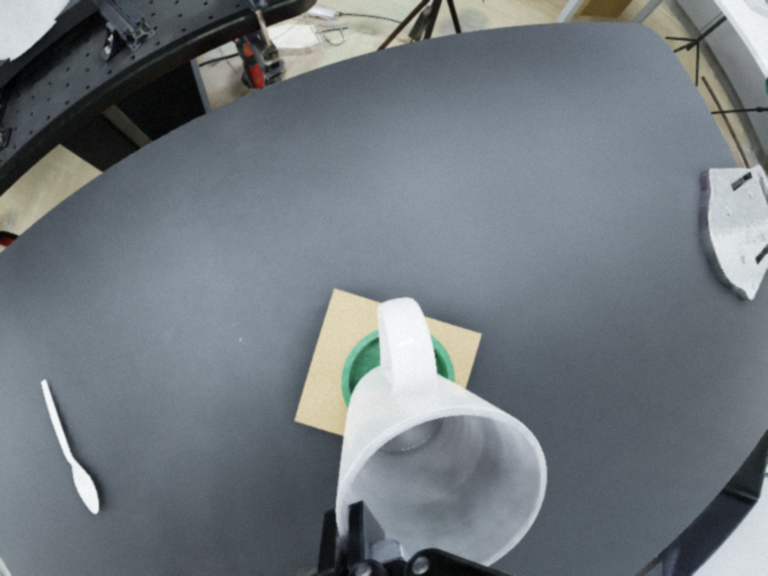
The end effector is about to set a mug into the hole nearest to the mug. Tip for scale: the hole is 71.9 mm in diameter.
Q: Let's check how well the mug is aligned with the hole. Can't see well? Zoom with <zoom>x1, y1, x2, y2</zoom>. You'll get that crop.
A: <zoom>210, 270, 480, 540</zoom>
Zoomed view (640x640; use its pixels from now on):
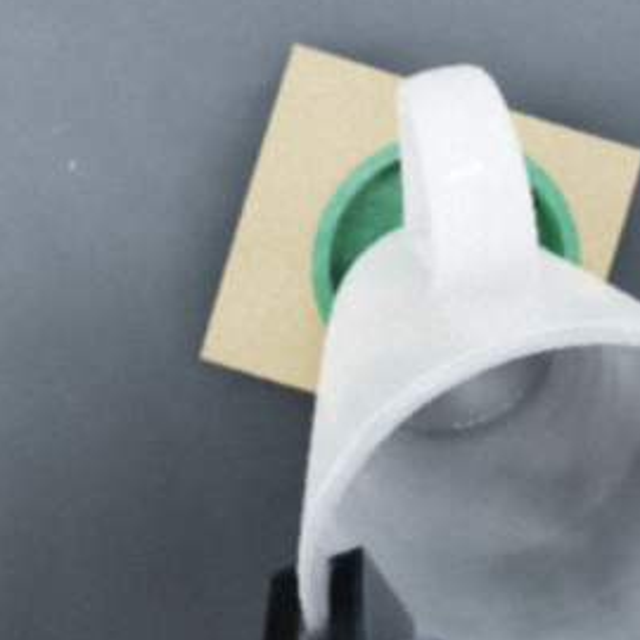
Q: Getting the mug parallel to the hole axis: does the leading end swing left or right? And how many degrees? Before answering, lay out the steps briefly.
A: Leading end at [446, 328]
50 mm back along its center line: [478, 392]
If it were straight, that would be at [472, 376]
The difference has a component of 5.9 px right
At about 4.13 px/mm, that's 5.9 / 4.13 = 1.4 mm
Its tail end leans asin(1.4 / 50) = 2° that way, so its leading end points left
Answer: Right, 2°
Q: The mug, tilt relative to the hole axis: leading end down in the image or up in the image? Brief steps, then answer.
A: Leading end at [446, 328]
50 mm back along its center line: [478, 392]
If it were straight, that would be at [472, 376]
The difference has a component of 16.9 px down in the image
At about 3.89 px/mm, that's 16.9 / 3.89 = 4.3 mm
Its tail end leans asin(4.3 / 50) = 5° that way, so its leading end points up in the image
Answer: Up
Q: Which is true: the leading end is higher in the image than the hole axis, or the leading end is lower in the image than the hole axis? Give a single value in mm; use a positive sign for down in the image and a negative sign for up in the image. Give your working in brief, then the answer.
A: Leading end at [446, 328], hole at [448, 266]
Gap along the axis ≈ 5.6 mm
Pushed straight in, it lands at [444, 323]
Its miss has a component of 57.5 px down in the image
Scale that way ≈ 3.22 px/mm
Offset = 57.5 / 3.22 = 17.9 mm
Answer: +17.9
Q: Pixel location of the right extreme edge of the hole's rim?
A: [564, 262]
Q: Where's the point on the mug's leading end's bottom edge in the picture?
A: [444, 432]
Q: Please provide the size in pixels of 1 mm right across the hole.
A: 3.3
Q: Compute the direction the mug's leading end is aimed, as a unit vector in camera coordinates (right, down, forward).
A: [-0.11, 0.01, 0.99]
